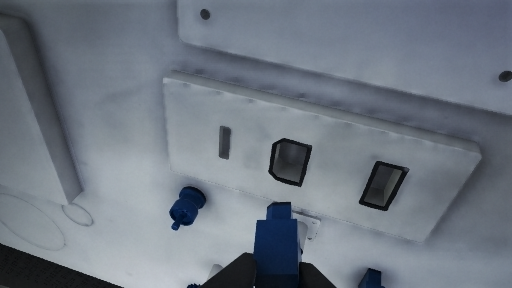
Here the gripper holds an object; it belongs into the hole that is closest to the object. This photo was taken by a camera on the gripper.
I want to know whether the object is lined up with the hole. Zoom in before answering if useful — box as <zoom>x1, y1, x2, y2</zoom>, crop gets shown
<zoom>150, 68, 370, 288</zoom>
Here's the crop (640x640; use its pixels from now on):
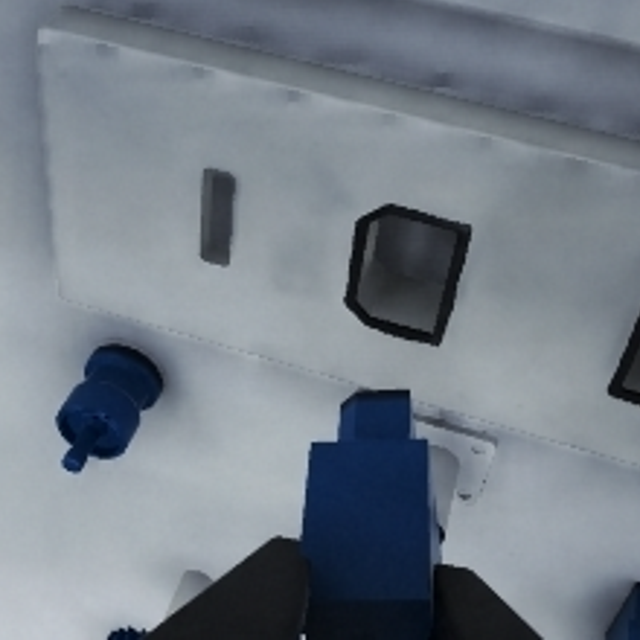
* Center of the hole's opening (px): [402, 275]
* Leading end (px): [381, 440]
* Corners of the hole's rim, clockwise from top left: [371, 209], [459, 232], [432, 337], [352, 315]
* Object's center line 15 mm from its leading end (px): [378, 554]
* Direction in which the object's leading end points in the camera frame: [0.08, -0.61, 0.79]
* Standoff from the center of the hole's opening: 29 mm
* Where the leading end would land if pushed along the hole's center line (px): [429, 279]
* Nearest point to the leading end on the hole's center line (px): [349, 434]

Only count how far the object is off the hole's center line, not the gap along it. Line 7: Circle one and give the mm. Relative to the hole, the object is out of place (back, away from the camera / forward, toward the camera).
Forward, toward the camera, 1 mm

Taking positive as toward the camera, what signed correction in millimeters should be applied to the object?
-1 mm

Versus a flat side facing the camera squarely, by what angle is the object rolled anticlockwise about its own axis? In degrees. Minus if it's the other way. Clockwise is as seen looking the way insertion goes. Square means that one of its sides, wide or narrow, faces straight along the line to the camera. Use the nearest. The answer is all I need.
7

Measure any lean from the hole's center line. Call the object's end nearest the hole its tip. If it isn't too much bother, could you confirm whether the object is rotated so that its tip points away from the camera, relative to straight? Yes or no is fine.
Yes

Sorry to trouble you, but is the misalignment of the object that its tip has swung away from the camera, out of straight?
Yes

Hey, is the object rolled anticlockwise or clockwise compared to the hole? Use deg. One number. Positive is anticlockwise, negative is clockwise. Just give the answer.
15

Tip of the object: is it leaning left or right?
Left.

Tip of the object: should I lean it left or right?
Right.
